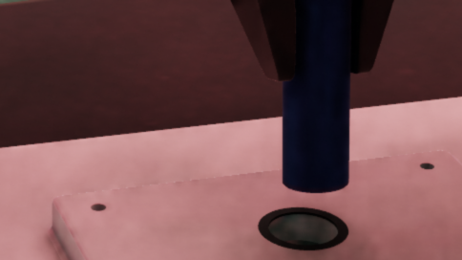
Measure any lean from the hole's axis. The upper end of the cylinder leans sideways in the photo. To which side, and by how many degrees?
Left, 4°

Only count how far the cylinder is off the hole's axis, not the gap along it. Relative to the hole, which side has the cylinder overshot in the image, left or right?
Right

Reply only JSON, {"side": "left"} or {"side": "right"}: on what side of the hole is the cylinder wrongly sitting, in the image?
{"side": "right"}

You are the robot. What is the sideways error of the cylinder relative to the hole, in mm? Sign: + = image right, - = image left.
+2.2 mm

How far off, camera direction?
8.0 mm too far from the camera.

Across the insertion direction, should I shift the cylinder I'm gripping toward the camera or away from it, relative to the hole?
I should shift it toward the camera.

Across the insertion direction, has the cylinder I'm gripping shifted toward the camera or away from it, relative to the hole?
It has shifted away from the camera.

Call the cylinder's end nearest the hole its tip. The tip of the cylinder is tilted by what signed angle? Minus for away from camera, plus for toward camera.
+9°

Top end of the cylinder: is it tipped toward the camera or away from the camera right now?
away

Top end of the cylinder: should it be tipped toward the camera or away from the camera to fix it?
toward
